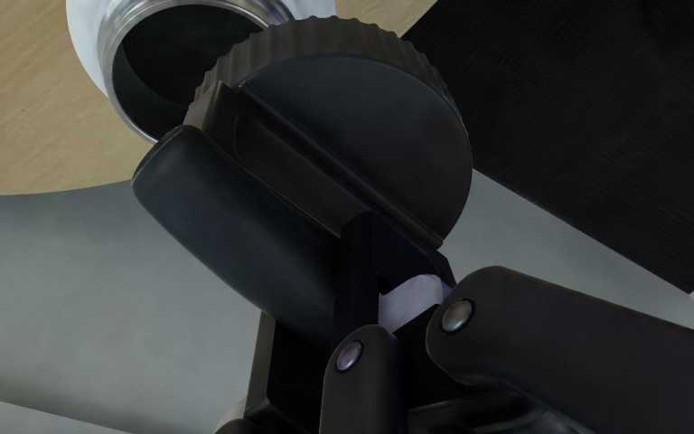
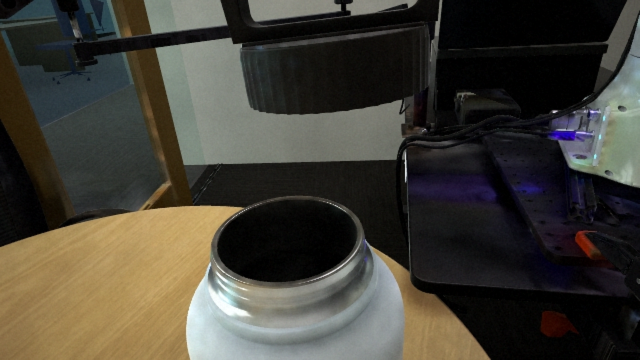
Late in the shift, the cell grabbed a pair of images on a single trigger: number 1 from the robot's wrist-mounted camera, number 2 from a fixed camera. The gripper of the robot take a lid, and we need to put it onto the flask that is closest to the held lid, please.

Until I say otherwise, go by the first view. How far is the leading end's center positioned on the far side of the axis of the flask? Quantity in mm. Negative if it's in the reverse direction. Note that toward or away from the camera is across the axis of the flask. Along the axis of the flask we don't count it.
-11.8
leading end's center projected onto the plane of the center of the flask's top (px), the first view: [308, 50]
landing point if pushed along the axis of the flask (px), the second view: [341, 195]
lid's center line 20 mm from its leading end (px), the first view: [328, 188]
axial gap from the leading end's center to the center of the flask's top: 46.0 mm

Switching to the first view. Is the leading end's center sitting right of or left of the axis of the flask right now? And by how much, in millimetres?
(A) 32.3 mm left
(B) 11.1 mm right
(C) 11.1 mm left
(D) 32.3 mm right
D

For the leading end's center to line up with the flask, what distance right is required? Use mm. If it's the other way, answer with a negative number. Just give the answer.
-32.3
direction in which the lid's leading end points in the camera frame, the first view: [-0.10, -0.61, 0.78]
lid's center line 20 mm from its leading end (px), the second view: [331, 37]

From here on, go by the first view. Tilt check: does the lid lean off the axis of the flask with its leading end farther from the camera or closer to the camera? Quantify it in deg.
5 deg farther
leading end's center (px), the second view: [337, 91]
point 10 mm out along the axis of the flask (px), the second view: [285, 210]
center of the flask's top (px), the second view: [288, 232]
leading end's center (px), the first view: [322, 143]
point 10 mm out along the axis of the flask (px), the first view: [201, 104]
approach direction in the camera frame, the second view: [0.06, 0.89, 0.46]
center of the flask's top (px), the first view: [202, 85]

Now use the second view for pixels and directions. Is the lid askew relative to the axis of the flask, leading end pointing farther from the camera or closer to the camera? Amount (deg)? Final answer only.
4 deg closer

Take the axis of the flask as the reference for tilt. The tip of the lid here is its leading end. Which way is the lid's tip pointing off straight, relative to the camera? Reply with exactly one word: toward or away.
toward

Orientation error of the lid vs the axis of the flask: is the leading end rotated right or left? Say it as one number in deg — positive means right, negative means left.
+3

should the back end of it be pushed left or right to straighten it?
right
